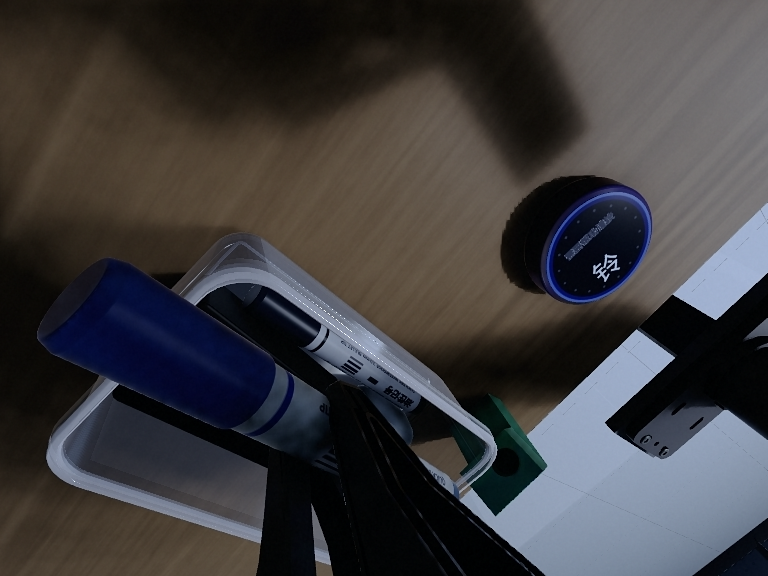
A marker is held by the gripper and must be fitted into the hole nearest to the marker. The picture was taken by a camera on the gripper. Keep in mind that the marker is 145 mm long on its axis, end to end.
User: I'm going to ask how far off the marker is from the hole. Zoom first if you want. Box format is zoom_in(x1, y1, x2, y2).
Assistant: zoom_in(380, 400, 550, 570)
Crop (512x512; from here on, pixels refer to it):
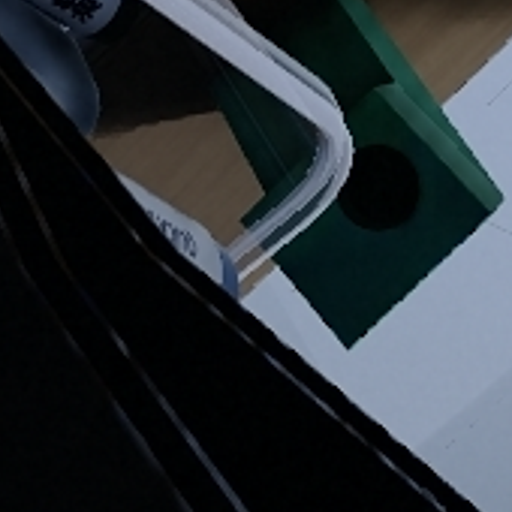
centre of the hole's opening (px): [376, 187]
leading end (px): [188, 297]

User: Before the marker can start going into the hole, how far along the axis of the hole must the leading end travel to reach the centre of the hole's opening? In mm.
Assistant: Can't tell exactly from nearly end-on: about 100 to 131 mm. A look from the side would help.
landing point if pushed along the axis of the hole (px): [361, 193]

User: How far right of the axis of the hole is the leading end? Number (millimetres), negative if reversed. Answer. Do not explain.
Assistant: -3

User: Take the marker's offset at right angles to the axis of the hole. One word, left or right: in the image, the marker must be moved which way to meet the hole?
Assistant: right

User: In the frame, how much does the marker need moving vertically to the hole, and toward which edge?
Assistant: 1 mm, toward the top edge

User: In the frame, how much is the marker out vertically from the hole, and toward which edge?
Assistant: 1 mm, toward the bottom edge

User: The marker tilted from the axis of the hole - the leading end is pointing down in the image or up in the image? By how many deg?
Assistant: Hard to tell from this view: probably between 7 deg up and 33 deg down. A closer look or another angle would help.

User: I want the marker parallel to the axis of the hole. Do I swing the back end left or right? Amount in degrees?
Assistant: Hard to tell from this view: somewhere between 10 deg left and 31 deg right. I'd look again from closer, or from another side.
